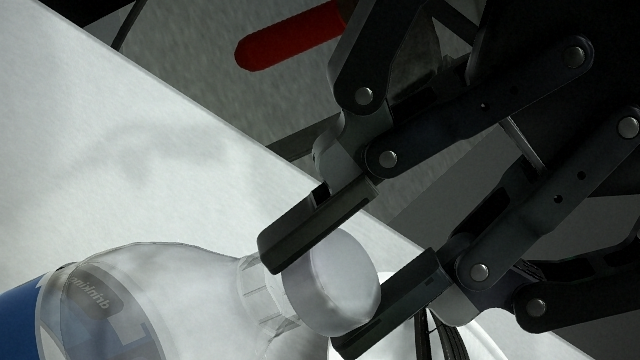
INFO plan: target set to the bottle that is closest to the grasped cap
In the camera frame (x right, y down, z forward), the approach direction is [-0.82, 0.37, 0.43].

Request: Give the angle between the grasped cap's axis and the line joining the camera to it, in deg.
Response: 55 deg
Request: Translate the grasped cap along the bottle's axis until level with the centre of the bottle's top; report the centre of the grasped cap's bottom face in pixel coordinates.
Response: (294, 298)
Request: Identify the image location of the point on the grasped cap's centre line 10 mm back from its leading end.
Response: (341, 275)
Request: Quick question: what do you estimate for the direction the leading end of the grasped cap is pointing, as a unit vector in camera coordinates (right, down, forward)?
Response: [-0.72, 0.41, 0.56]
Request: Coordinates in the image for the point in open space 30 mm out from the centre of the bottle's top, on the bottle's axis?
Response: (375, 246)
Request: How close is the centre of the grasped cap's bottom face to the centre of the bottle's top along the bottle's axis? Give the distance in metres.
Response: 0.0075 m
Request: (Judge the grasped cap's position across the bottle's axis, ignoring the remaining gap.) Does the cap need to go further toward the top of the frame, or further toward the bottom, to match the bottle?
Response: Further toward the top
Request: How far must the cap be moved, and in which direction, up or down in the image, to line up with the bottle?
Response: 4.4 mm up
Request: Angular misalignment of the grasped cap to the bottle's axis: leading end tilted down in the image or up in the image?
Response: down
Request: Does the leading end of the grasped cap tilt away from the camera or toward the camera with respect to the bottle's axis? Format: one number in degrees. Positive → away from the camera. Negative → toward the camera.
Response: +8
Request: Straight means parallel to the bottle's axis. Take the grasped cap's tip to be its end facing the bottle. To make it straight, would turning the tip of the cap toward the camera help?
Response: Yes
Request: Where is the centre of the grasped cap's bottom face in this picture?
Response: (315, 289)
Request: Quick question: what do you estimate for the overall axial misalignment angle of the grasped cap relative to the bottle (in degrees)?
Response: 9 deg
